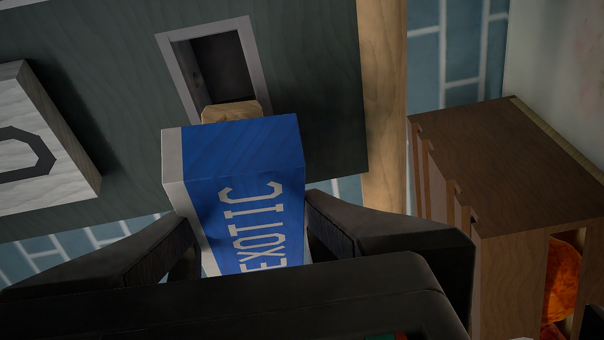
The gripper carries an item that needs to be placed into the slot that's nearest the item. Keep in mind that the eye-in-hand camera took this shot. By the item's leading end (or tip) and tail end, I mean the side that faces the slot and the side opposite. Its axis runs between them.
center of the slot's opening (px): [223, 92]
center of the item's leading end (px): [237, 136]
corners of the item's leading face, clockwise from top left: [203, 104], [257, 98], [265, 162], [220, 168]
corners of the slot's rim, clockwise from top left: [171, 43], [238, 29], [266, 132], [211, 144]
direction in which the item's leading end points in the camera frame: [-0.15, -0.86, 0.49]
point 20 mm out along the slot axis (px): [225, 133]
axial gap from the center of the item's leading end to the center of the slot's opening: 7.4 mm
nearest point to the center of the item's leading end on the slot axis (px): [224, 106]
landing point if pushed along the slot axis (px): [236, 122]
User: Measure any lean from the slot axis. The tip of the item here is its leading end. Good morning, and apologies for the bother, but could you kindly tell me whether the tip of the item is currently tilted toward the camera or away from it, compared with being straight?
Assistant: Toward
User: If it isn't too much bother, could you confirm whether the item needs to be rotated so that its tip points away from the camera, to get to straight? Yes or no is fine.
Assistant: Yes
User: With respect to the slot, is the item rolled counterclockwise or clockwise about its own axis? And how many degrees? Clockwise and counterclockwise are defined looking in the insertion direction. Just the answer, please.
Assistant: clockwise, 7°
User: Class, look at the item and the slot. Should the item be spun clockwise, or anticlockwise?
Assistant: anticlockwise
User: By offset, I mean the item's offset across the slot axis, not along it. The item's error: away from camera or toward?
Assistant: Away from the camera.
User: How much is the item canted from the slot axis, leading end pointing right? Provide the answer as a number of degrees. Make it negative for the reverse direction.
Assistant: -2
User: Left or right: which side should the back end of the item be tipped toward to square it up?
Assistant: Left
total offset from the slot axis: 13.5 mm
